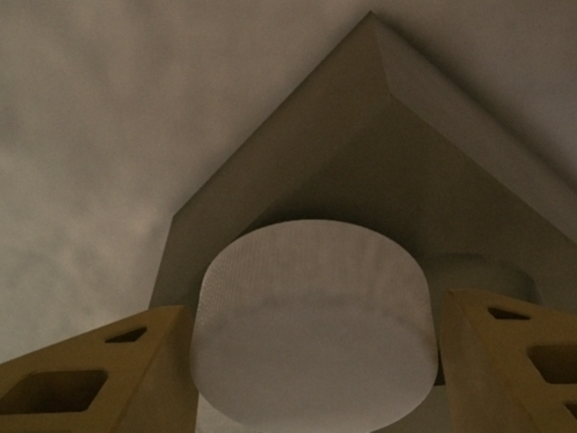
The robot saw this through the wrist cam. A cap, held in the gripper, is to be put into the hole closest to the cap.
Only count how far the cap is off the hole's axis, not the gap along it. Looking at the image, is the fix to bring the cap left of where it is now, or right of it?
The fix is to bring it right.
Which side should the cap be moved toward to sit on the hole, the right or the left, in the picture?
right
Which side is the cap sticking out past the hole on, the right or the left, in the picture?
left
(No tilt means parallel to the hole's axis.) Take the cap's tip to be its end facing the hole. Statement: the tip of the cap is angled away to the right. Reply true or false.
true
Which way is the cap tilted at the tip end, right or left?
Right
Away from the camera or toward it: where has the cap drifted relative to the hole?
Toward it
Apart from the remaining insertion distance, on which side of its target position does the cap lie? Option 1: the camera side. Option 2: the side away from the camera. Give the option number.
1
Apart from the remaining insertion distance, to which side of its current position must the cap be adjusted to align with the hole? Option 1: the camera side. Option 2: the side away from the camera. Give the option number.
2
